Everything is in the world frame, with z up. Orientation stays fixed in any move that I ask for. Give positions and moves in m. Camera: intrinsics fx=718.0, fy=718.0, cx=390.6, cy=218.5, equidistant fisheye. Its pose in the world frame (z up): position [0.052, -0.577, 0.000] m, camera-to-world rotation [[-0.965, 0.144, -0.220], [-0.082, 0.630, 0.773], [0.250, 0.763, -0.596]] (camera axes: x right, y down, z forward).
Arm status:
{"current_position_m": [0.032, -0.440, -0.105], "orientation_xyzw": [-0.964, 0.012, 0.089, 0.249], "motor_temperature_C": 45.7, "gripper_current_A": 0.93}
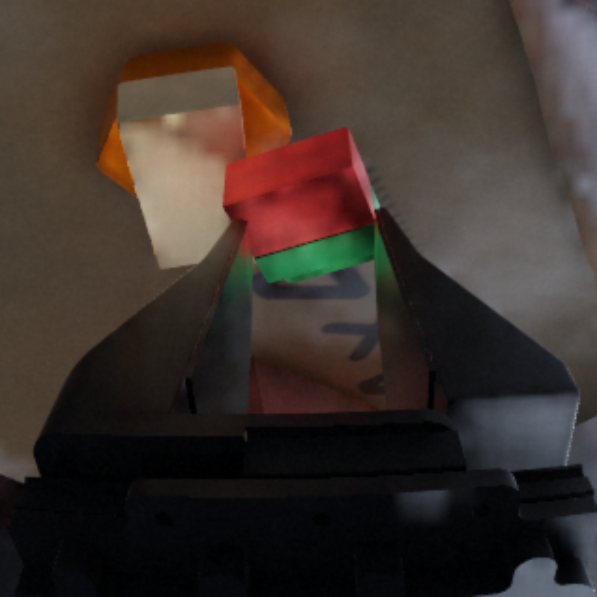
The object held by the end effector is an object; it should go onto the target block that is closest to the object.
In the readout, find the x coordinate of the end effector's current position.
0.032
